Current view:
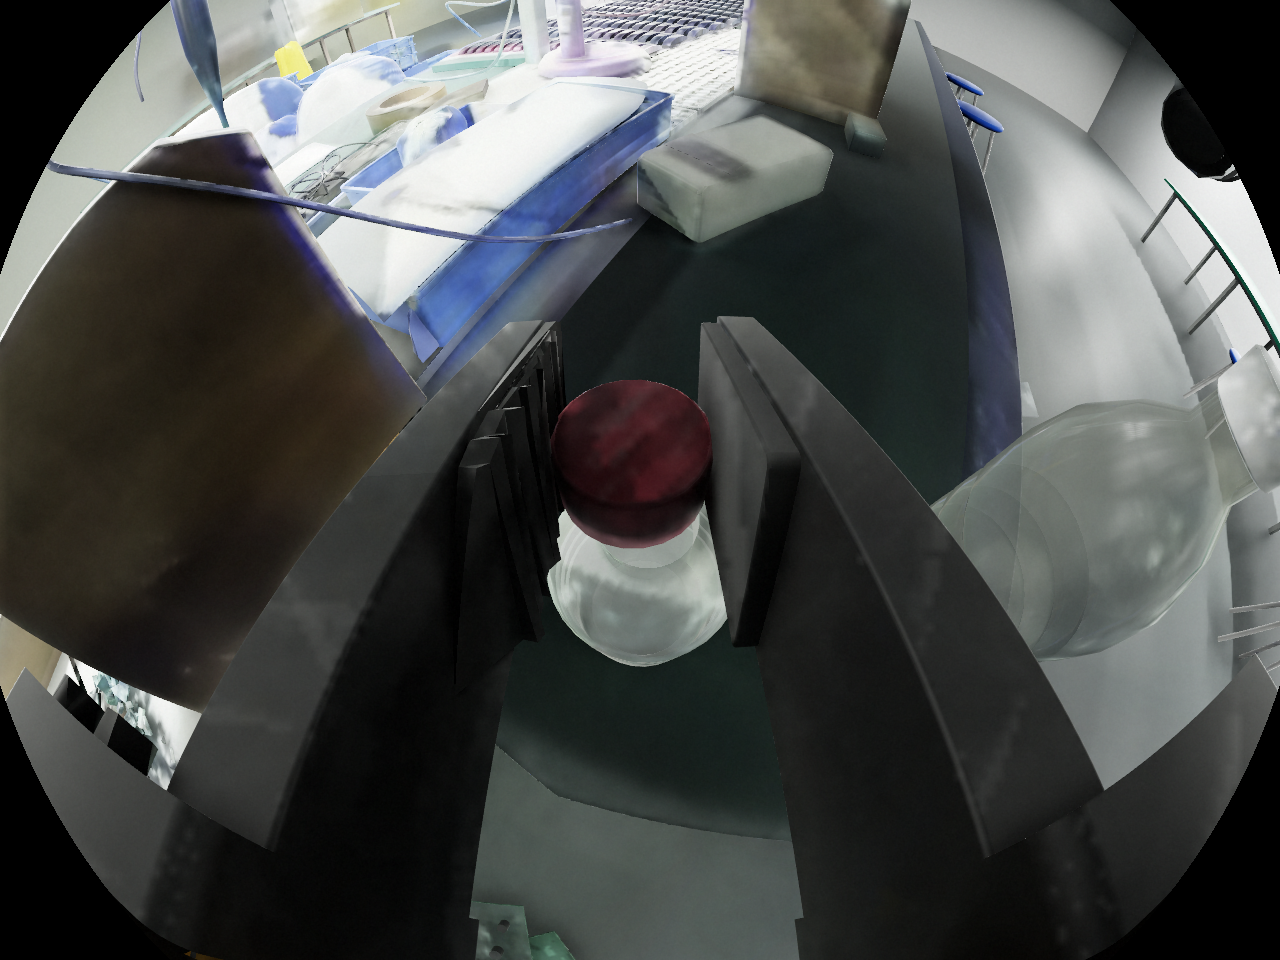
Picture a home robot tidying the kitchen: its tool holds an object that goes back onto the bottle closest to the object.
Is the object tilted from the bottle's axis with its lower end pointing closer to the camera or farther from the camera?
closer

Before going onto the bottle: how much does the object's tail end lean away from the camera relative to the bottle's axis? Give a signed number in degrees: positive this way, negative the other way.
9

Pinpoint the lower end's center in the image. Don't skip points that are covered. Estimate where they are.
[633, 484]

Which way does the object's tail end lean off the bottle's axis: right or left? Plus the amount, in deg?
0°

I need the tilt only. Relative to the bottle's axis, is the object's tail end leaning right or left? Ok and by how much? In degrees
0°

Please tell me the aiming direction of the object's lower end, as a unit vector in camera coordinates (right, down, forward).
[0.00, 0.54, 0.84]

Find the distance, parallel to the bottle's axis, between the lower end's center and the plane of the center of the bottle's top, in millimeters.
18.4 mm

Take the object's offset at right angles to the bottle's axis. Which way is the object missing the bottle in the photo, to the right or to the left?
It's missing it to the left.

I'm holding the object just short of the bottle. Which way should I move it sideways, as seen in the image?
Right.

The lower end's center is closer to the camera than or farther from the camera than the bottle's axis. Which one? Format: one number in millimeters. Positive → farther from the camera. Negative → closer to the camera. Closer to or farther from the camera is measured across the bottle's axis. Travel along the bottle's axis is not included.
-0.5

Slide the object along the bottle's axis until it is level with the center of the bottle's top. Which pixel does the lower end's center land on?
[634, 519]

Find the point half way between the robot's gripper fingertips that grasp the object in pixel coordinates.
[631, 394]

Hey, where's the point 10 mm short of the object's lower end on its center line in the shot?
[632, 450]

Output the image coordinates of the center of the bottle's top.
[647, 517]
